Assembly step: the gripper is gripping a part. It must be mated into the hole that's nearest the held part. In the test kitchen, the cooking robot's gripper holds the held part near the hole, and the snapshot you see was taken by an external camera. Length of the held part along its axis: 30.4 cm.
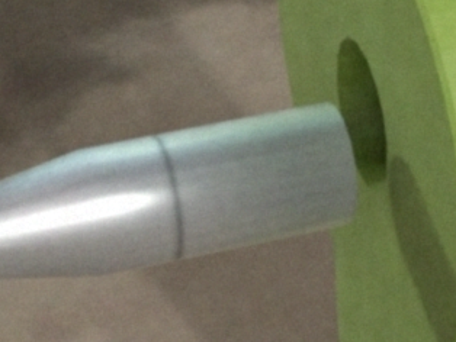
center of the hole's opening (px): (361, 114)
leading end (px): (338, 163)
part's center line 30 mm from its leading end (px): (88, 219)
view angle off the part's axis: 74°
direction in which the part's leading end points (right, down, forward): [0.95, -0.21, 0.24]
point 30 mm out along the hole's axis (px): (119, 172)
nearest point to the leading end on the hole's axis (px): (318, 124)
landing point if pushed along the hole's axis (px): (382, 152)
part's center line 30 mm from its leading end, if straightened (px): (89, 223)
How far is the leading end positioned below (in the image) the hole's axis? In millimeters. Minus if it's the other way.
5
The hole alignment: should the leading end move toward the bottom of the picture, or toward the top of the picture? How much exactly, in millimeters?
up, 5 mm
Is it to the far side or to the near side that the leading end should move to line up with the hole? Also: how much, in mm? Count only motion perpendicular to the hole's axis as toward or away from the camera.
far side, 5 mm
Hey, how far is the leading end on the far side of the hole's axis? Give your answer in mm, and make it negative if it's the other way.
-5
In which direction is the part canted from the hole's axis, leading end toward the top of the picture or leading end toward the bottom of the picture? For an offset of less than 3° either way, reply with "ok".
ok
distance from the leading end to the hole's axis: 7 mm
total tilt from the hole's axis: 1°
